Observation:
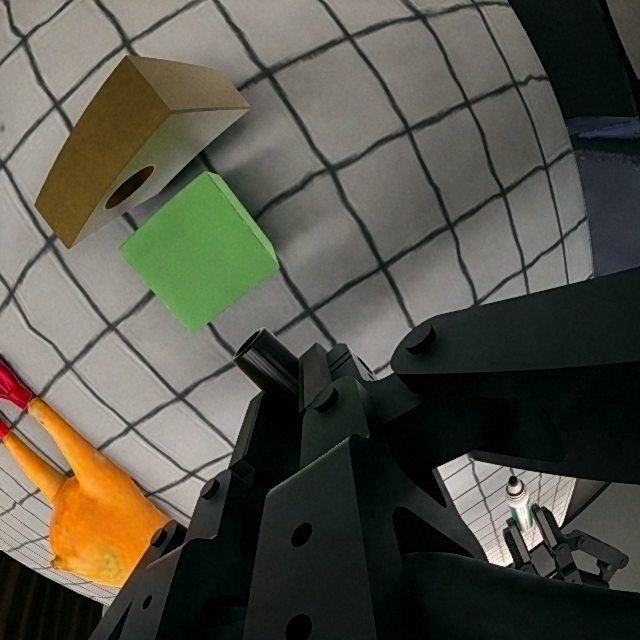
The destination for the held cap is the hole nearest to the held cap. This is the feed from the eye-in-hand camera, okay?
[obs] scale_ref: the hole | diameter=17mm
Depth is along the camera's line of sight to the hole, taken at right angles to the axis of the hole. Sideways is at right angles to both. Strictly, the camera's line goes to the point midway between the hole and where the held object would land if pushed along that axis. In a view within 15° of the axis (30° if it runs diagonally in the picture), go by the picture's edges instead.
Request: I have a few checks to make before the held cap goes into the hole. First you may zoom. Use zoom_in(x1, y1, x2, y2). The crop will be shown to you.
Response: zoom_in(10, 170, 340, 500)
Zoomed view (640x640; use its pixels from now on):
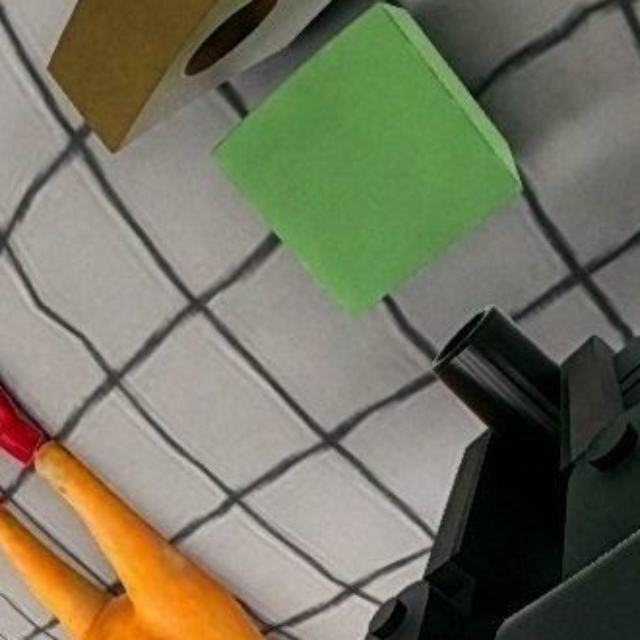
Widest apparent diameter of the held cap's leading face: 93 px
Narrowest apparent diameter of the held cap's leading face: 11 px
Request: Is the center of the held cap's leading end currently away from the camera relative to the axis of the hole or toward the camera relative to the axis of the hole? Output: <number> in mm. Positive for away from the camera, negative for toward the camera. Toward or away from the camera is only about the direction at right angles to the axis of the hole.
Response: -4.6
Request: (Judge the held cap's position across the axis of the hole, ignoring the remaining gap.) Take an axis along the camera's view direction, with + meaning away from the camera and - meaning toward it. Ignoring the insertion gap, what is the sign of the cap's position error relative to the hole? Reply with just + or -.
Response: -
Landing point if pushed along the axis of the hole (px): [205, 47]
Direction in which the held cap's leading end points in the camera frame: [-0.67, -0.70, -0.23]
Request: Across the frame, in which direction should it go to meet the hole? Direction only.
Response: right
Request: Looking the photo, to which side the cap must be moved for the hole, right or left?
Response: Right
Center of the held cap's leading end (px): [460, 336]
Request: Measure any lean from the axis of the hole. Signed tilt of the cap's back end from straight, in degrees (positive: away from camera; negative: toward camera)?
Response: -14.2°
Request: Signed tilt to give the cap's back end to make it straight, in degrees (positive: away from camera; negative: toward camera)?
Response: +14.2°
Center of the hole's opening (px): [232, 34]
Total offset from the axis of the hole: 6.0 mm
